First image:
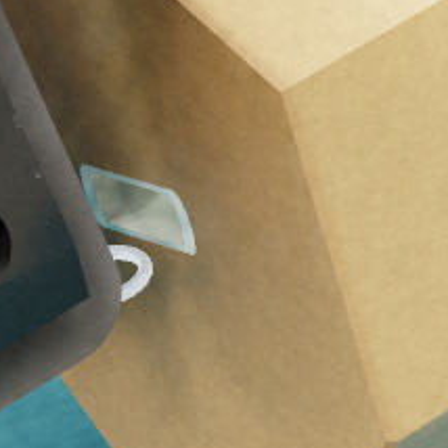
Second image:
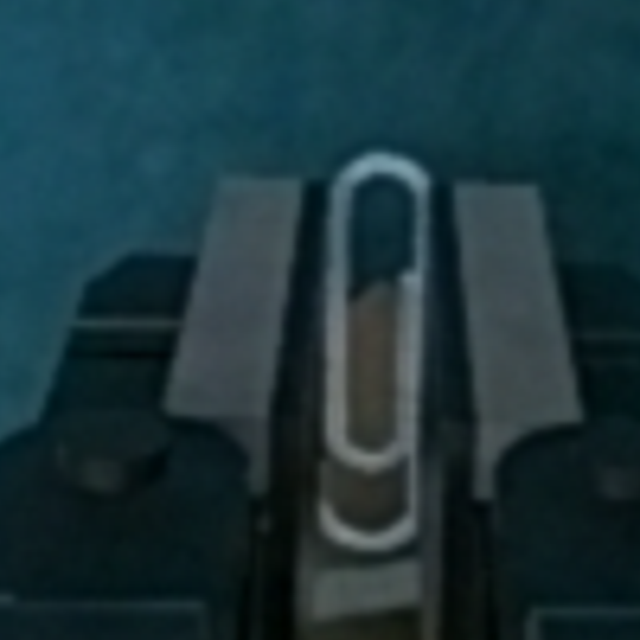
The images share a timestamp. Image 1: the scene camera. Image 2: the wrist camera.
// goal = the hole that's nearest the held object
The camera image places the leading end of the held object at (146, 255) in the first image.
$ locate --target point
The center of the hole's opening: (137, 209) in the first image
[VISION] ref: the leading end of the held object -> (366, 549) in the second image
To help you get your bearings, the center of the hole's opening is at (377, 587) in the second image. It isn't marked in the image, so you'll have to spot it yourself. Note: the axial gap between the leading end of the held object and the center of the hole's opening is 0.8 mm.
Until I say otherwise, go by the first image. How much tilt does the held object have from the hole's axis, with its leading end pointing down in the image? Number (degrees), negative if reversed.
4

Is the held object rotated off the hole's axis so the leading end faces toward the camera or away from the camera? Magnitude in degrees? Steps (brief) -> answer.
Leading end at (146, 255)
10 mm back along its center line: (23, 315)
If it were straight, that would be at (35, 320)
The difference has a component of 10.6 px away from the camera
At about 6.1 px/mm, that's 10.6 / 6.1 = 1.7 mm
Its back end leans asin(1.7 / 10) = 10° that way, so its leading end points toward the camera
Final answer: Toward, 10°

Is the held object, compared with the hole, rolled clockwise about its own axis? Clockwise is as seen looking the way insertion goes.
Yes

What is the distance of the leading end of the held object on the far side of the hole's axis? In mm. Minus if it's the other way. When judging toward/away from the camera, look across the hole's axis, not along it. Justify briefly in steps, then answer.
The first image: leading end at (146, 255), hole at (137, 209)
The second image: leading end at (366, 549), hole at (377, 587)
Let g be the gap along the axis, d the offset away from the first image's camera, and s the offset downward in the first image
s ≈ 3.2 mm
In the first image it looks 1.1 mm out along the axis: 0.89 g + 0.45 d = 1.1
In the second image it looks -0.2 mm across the axis (right is positive): 0.94 d - 0.33 s = -0.2
Solving: g = 0.8 mm, d = 0.9 mm
Final answer: 0.9

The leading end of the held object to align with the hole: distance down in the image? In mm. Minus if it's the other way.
-3.2

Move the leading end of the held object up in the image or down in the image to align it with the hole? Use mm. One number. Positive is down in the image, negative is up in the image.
-3.2

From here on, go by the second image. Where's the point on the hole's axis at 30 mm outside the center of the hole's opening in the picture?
(295, 167)

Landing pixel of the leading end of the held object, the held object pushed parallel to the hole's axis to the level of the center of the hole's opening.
(368, 559)

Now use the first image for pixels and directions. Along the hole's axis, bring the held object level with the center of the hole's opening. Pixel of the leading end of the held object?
(154, 250)
